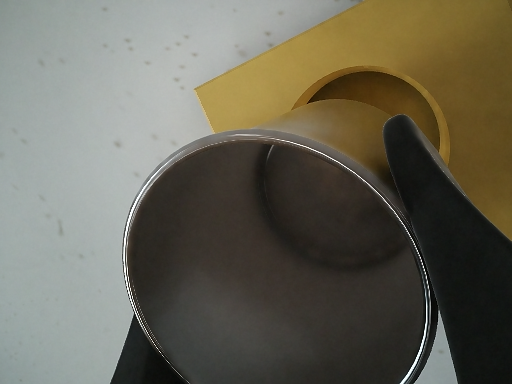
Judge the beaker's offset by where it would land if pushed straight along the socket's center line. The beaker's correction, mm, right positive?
7.0 mm

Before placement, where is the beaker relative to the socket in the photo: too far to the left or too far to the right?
It's too far to the left.

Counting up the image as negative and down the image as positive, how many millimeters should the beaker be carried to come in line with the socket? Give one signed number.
-11.1 mm

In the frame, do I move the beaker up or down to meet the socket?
up

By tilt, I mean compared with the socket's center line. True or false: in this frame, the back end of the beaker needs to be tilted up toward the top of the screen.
True

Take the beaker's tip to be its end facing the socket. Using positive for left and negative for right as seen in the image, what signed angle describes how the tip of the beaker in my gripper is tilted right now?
-7°

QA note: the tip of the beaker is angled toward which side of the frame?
Right
